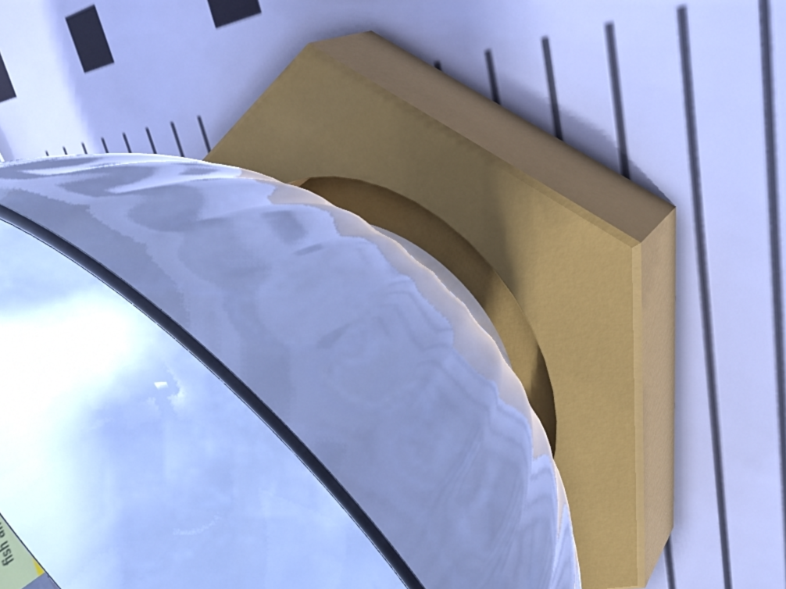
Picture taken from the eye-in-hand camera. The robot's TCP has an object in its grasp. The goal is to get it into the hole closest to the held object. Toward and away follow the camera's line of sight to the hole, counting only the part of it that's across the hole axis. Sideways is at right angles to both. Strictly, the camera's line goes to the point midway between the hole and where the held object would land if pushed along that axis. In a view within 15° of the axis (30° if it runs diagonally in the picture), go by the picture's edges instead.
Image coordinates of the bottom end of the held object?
(383, 351)

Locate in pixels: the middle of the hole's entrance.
(364, 374)

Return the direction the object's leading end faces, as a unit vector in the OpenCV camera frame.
[0.57, -0.51, 0.64]

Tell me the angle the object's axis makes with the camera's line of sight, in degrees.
53°

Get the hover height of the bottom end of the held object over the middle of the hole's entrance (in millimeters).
6.2 mm

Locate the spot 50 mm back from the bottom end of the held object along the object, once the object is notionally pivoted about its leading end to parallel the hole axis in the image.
(169, 514)

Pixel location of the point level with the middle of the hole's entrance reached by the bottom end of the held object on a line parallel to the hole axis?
(402, 337)

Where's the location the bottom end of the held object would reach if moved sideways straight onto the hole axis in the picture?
(346, 389)

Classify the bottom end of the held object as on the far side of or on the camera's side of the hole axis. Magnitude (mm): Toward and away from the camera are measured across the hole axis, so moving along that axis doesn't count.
camera's side, 15.2 mm

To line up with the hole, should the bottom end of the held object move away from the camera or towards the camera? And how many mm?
away, 15.2 mm

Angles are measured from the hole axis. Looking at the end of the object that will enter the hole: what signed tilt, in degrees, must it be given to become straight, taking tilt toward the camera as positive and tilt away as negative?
-6°

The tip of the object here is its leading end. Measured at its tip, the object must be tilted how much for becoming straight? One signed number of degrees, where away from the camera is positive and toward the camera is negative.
+6°

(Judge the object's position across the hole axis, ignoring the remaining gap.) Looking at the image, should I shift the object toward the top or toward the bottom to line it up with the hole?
Shift it toward the bottom of the image.

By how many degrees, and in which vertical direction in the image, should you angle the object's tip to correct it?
5° down

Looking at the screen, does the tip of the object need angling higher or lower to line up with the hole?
Lower
